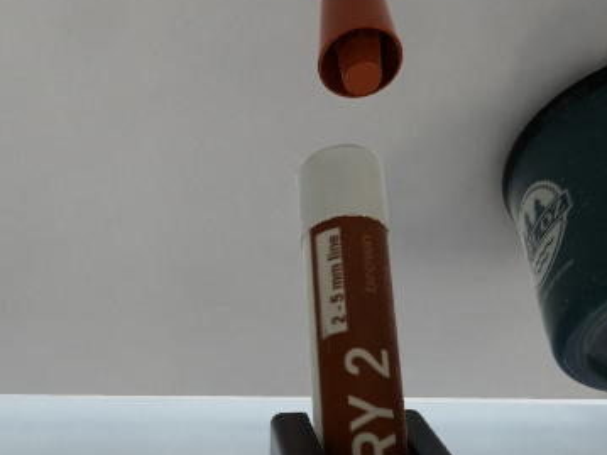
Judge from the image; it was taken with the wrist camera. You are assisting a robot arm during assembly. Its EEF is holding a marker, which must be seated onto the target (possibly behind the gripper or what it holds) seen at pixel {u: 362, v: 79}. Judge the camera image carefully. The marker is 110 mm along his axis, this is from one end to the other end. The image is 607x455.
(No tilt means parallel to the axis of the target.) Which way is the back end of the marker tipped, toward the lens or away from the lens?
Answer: Away from the lens
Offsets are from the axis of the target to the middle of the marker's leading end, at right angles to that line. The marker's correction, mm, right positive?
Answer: 7 mm
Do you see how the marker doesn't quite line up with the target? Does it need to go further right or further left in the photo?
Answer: It needs to go further right.
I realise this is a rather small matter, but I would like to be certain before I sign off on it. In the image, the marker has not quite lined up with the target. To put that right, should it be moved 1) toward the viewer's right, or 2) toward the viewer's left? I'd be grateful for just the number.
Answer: 1
